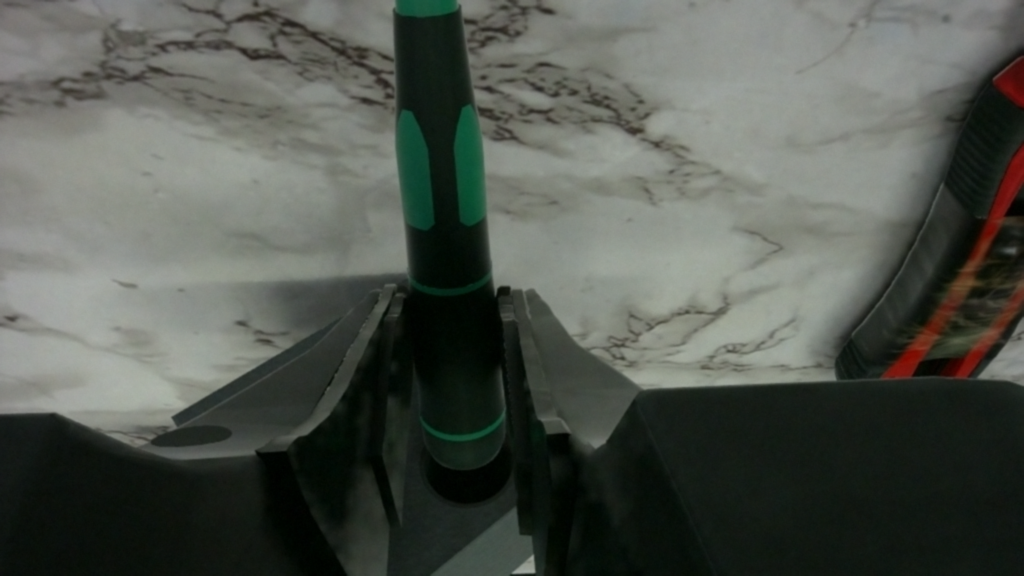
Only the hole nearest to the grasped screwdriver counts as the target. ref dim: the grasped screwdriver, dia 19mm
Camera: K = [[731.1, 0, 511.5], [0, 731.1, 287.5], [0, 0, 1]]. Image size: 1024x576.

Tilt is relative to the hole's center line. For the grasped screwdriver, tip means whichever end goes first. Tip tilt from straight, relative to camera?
14° toward the camera.

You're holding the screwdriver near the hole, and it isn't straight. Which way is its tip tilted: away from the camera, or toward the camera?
toward

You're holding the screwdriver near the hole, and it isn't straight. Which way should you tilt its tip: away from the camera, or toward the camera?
away

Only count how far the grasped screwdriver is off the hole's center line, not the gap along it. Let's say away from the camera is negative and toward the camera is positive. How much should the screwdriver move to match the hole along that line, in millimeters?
+3 mm

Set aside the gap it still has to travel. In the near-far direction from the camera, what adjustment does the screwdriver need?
Move it nearer the camera.
